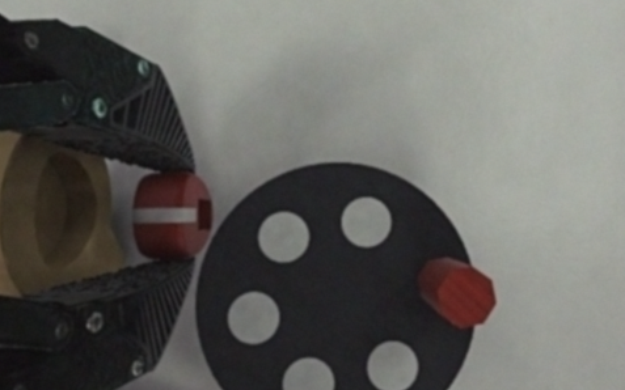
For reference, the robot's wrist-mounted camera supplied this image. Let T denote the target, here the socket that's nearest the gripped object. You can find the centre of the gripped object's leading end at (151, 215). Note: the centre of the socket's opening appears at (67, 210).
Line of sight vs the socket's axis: 62°
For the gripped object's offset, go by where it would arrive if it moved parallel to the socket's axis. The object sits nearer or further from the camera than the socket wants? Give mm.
Further, 24.9 mm.
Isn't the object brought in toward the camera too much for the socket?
No
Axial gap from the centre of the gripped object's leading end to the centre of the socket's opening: 18.2 mm
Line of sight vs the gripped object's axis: 63°
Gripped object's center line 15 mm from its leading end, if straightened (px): (191, 215)
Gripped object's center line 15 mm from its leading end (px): (189, 215)
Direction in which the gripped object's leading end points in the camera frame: [-1.00, 0.02, 0.06]
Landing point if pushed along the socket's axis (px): (103, 215)
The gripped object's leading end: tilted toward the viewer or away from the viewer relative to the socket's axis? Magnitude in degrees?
Away, 6°
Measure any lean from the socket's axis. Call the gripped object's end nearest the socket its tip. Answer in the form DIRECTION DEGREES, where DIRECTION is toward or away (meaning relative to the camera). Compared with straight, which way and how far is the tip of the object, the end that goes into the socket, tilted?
away 6
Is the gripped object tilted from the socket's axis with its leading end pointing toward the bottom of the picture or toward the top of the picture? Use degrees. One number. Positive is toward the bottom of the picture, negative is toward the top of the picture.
1
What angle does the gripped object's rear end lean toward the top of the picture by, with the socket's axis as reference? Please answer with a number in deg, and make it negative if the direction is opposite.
1
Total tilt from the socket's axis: 6°
